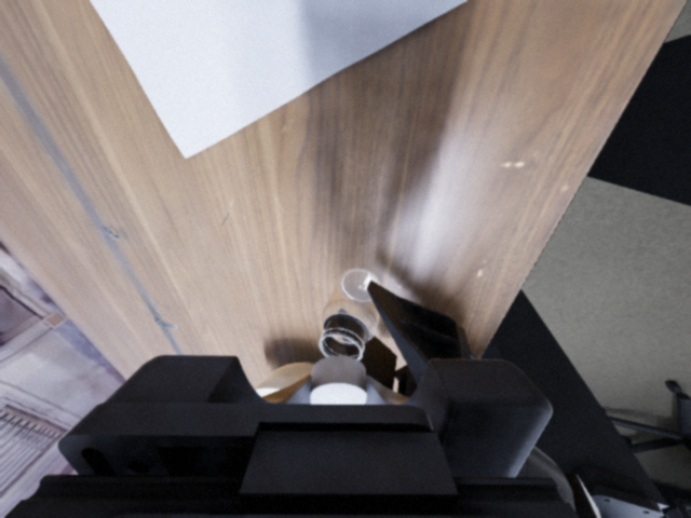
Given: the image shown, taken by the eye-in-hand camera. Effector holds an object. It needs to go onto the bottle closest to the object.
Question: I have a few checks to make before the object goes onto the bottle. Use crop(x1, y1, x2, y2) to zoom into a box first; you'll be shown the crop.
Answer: crop(280, 320, 390, 430)
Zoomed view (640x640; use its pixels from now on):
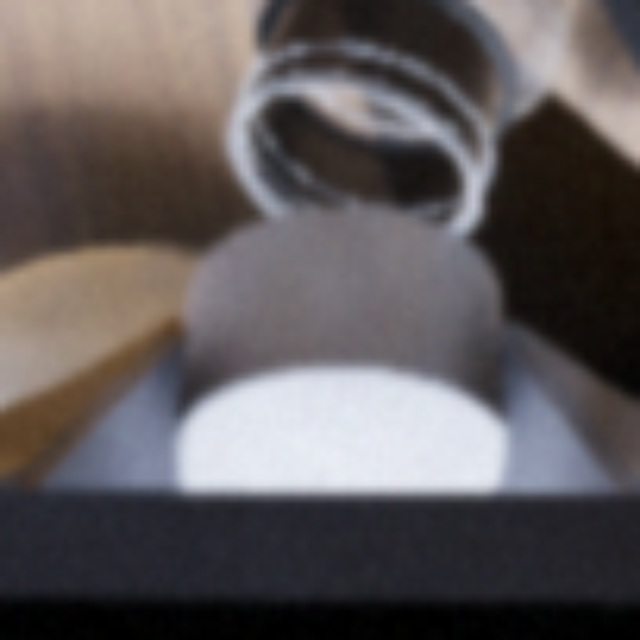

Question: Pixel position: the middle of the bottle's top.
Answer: [351, 176]

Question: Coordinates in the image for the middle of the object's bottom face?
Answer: [351, 298]

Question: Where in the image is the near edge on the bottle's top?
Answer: [374, 93]

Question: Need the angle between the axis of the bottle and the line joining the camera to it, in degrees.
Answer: 55.8 degrees

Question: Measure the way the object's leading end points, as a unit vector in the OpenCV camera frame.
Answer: [-0.01, -0.54, 0.84]

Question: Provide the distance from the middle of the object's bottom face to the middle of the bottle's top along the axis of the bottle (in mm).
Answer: 11 mm

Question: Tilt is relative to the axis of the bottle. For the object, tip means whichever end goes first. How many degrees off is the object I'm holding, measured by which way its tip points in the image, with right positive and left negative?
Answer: -14.8°

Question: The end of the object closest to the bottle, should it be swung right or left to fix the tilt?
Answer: It should be swung right.

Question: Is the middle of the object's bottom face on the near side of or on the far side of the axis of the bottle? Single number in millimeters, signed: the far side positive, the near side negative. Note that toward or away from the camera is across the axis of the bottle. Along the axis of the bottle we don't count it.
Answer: 6

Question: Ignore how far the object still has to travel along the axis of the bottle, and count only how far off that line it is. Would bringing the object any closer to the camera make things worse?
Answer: No

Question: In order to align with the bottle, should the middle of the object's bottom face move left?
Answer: yes
